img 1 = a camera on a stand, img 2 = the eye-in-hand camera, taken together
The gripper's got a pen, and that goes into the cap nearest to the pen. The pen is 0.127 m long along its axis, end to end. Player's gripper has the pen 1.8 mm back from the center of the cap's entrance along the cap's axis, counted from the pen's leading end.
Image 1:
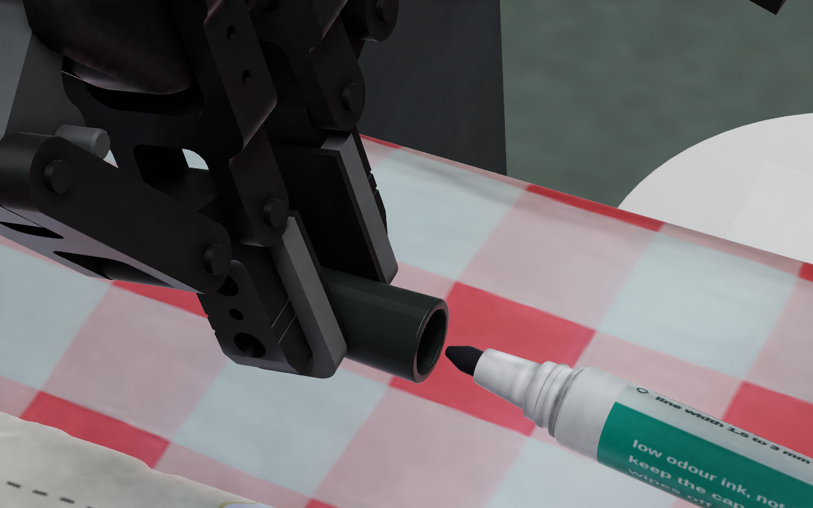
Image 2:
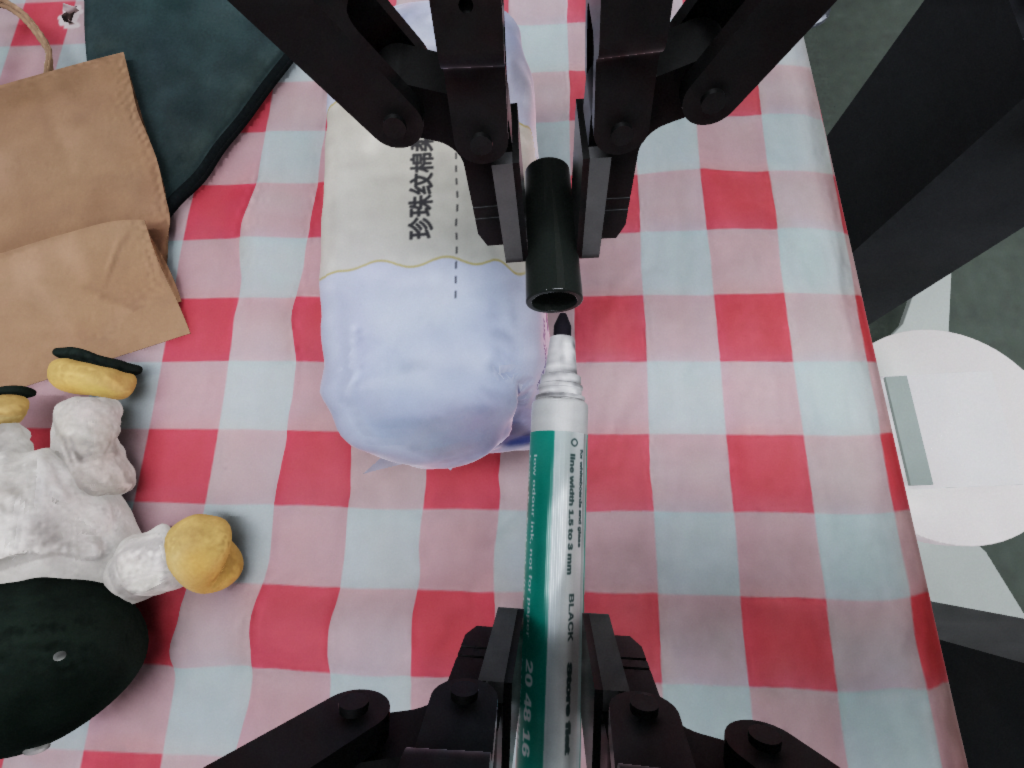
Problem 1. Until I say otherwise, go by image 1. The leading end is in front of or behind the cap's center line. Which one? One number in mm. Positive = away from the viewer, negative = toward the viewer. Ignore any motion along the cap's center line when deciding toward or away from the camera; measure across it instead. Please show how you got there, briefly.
Image 1: leading end at [446, 350], cap at [431, 342]
Image 2: leading end at [563, 313], cap at [554, 302]
Let g be the gap along the axis, d the offset away from image 1's camera, and s the offset downward in image 1
s ≈ 0.6 mm
In image 1 it looks 3.2 mm out along the axis: 0.95 g + 0.31 d = 3.2
In image 2 it looks 2.3 mm across the axis (right is positive): 0.58 d - 0.82 s = 2.3
Solving: g = 1.8 mm, d = 4.8 mm
=> 4.8
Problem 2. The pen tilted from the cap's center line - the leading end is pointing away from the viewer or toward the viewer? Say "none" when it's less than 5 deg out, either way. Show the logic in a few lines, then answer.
If it were straight, the pen would be seen about 73° from end-on
It's seen about 72° from end-on
Its tail end leans 73 - 72 = 1° toward the viewer, so its leading end points away from the viewer
=> none
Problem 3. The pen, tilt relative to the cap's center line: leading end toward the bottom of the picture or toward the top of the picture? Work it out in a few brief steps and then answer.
Leading end at [446, 350]
50 mm back along its center line: [689, 454]
If it were straight, that would be at [699, 430]
The difference has a component of 26.1 px toward the bottom of the picture
At about 5.56 px/mm, that's 26.1 / 5.56 = 4.7 mm
Its tail end leans asin(4.7 / 50) = 5° that way, so its leading end points toward the top of the picture
=> up
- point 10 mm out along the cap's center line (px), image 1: [480, 357]
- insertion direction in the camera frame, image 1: [-0.91, -0.28, 0.32]
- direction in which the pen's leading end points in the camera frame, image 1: [-0.87, -0.36, 0.34]
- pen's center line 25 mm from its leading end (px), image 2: [560, 397]
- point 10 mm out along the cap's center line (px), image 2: [556, 335]
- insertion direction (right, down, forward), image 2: [-0.03, -0.96, 0.26]
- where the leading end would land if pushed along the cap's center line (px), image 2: [562, 307]
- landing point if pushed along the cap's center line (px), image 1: [437, 347]
